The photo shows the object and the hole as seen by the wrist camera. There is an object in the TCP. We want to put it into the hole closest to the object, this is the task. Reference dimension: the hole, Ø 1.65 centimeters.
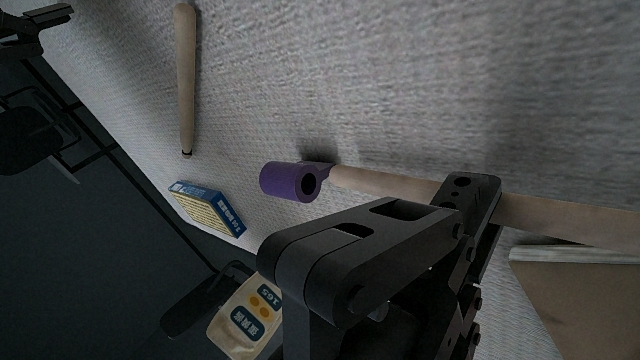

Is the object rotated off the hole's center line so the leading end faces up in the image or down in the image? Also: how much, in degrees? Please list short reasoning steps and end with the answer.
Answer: Leading end at (333, 174)
50 mm back along its center line: (397, 186)
If it were straight, that would be at (401, 182)
The difference has a component of 4.3 px down in the image
At about 1.74 px/mm, that's 4.3 / 1.74 = 2.5 mm
Its rear end leans asin(2.5 / 50) = 3° that way, so its leading end points up in the image
So: up, 3°

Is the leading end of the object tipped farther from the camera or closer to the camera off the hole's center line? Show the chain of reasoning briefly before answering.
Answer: If it were straight, the object would be seen about 52° from end-on
It's seen about 47° from end-on
Its rear end leans 52 - 47 = 5° closer to the camera, so its leading end points farther from the camera
So: farther

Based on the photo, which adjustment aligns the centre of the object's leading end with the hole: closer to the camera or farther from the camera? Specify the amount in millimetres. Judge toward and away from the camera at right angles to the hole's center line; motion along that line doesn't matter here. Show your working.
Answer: Leading end at (333, 174), hole at (308, 184)
Gap along the axis ≈ 19.9 mm
Pushed straight in, it lands at (312, 171)
Its miss has a component of 2.3 px farther from the camera
Scale that way ≈ 0.92 px/mm
Offset = 2.3 / 0.92 = 2.5 mm
So: closer, 2.5 mm

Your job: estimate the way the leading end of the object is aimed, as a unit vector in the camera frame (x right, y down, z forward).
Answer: [-0.69, -0.15, 0.71]
